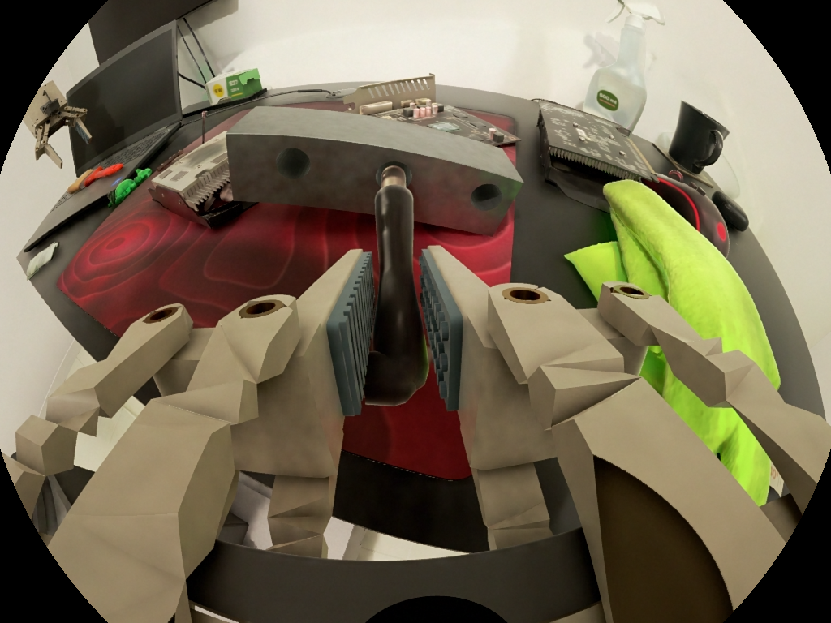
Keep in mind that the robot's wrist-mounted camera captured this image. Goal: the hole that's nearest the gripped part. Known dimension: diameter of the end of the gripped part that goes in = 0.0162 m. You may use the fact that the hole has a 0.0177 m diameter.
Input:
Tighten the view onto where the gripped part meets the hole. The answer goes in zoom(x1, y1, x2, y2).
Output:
zoom(350, 130, 470, 250)
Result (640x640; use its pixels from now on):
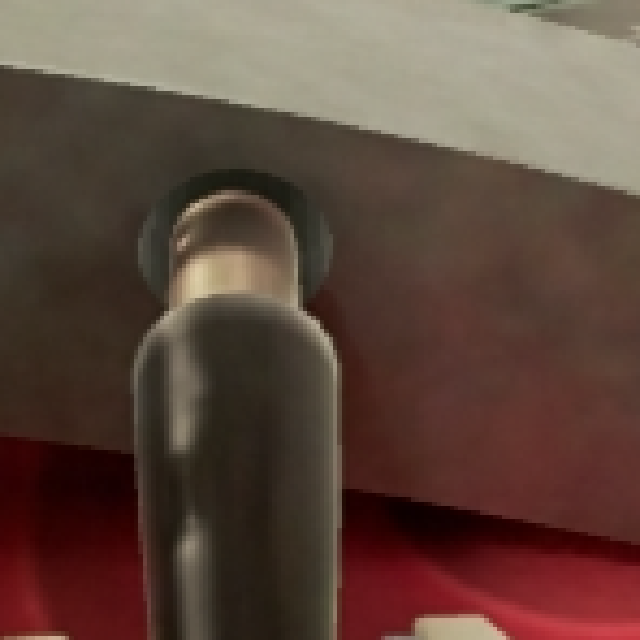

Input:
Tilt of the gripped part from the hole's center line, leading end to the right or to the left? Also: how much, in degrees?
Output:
0°

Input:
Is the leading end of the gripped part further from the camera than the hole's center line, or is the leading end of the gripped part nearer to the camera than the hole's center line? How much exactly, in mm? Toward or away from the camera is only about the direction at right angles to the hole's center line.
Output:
Nearer, 3 mm

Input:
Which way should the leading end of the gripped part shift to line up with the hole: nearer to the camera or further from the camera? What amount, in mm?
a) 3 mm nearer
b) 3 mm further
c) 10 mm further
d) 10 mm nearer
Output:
b
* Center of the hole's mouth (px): (235, 252)
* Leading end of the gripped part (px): (232, 234)
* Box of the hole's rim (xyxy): [138, 168, 331, 331]
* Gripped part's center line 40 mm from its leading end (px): (234, 505)
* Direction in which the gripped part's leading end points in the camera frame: [-0.06, -0.82, 0.57]
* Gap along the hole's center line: 2 mm
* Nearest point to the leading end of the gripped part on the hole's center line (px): (235, 261)
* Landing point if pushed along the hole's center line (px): (232, 225)
